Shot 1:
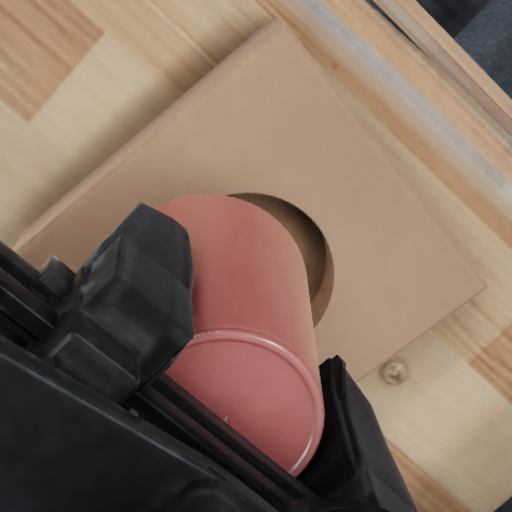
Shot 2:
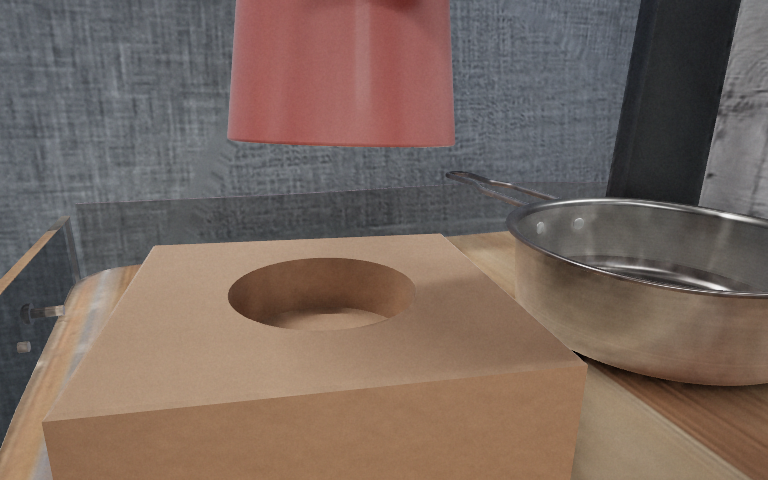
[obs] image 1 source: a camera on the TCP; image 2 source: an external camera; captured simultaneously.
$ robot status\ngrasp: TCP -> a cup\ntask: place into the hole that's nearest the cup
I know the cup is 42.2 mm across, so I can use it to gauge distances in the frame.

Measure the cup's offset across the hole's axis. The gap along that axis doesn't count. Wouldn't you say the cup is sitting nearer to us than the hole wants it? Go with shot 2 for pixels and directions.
Yes
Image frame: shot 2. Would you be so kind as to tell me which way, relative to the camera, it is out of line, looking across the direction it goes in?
Toward the camera
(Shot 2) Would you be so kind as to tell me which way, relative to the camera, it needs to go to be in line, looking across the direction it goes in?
Away from the camera
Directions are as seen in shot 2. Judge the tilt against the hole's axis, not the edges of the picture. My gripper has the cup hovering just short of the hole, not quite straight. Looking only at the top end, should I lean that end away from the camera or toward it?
Toward the camera.
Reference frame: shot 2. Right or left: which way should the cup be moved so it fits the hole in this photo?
left
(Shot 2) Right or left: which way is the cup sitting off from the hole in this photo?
right
